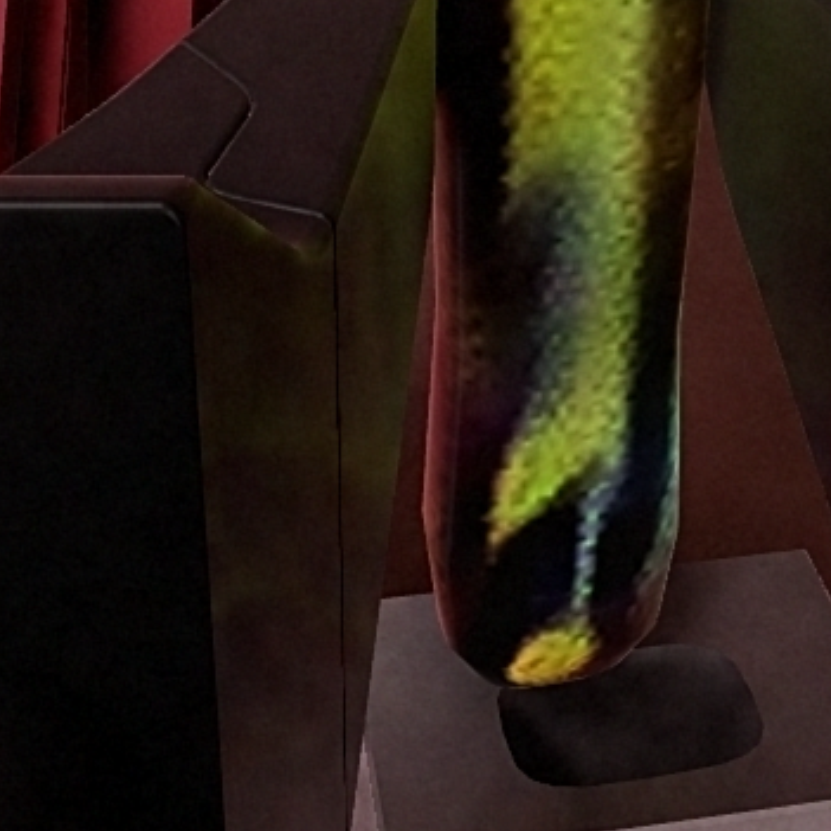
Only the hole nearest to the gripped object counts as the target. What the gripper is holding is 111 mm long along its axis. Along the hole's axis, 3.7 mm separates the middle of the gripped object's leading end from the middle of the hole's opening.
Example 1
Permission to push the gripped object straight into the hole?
No. Tilt the gripped object's back end 3 degrees away from the viewer, pivoting on its leading end. Shift the gripped object 7.1 mm to the right. Then guide it straight in.
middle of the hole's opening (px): [629, 712]
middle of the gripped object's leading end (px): [543, 662]
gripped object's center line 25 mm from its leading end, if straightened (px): [554, 408]
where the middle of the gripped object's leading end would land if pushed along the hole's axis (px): [542, 697]
